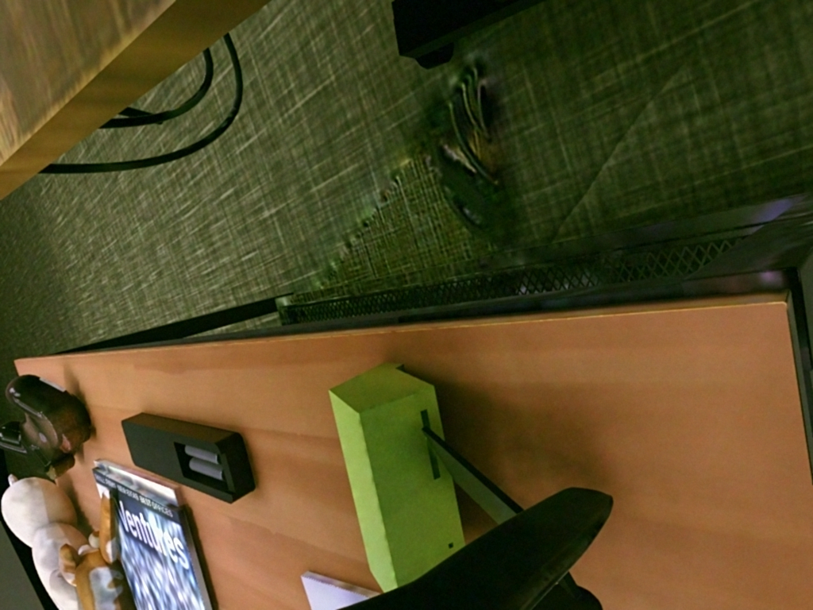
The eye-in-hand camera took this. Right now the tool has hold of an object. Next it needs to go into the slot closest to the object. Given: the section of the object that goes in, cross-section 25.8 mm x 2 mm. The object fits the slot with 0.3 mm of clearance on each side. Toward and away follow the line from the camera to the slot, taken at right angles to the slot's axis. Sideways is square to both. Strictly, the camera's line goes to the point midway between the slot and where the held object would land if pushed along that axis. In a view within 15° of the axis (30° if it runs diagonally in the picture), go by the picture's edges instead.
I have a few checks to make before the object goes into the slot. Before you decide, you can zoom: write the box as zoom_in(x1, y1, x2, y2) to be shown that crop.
zoom_in(380, 380, 540, 540)
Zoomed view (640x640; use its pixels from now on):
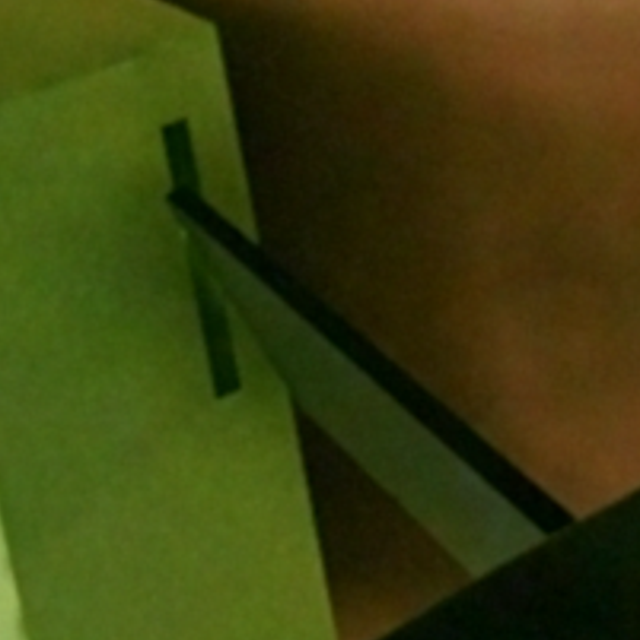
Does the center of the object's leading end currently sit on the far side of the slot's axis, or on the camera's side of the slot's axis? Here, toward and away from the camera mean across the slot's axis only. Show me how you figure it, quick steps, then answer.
Leading end at (235, 289), slot at (201, 259)
Gap along the axis ≈ 2.2 mm
Pushed straight in, it lands at (224, 282)
Its miss has a component of 31.3 px away from the camera
Scale that way ≈ 9.51 px/mm
Offset = 31.3 / 9.51 = 3.3 mm
=> far side
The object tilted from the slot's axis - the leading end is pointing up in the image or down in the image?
up
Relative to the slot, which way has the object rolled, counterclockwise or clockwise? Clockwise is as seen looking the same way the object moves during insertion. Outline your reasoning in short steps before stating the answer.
Across its leading end, its midline runs from (226, 297) to (244, 282)
Matched to the slot, that would run from (225, 293) to (245, 286)
So it's rolled about 21° counterclockwise
=> counterclockwise
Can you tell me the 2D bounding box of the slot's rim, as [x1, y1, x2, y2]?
[160, 117, 241, 400]
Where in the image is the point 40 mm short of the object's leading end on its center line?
(475, 511)
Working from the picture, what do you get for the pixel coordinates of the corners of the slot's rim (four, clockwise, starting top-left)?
(160, 126), (186, 117), (241, 389), (216, 400)
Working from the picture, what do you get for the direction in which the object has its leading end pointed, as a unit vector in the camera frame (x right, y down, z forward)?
[-0.36, -0.11, 0.93]
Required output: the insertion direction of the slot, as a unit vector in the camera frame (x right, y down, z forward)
[-0.41, -0.06, 0.91]
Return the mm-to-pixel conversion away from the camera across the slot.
9.6
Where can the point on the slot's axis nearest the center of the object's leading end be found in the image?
(212, 267)
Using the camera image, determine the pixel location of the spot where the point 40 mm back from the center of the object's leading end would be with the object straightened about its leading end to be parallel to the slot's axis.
(501, 476)
